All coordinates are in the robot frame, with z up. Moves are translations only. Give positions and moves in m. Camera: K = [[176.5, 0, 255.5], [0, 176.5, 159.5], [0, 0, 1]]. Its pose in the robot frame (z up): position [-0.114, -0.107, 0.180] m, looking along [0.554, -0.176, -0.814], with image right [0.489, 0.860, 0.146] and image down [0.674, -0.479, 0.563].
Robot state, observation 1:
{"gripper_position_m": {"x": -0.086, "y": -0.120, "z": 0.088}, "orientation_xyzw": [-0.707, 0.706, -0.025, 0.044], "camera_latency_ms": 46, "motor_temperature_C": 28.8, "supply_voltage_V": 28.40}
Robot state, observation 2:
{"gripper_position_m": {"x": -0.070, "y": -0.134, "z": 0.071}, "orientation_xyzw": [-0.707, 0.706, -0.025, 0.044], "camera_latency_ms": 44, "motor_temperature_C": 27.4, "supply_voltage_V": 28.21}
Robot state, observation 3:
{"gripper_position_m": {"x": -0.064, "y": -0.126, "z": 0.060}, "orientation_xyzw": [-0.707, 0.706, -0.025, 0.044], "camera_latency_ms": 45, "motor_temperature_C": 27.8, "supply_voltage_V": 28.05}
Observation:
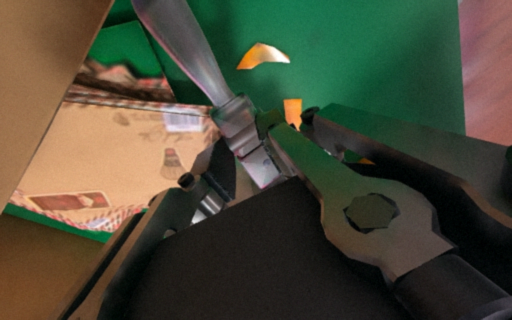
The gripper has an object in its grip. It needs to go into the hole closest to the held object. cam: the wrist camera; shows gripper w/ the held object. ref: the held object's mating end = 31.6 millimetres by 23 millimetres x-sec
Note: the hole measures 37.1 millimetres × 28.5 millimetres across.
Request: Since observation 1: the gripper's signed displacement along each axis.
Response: {"x": 0.022, "y": -0.006, "z": -0.028}
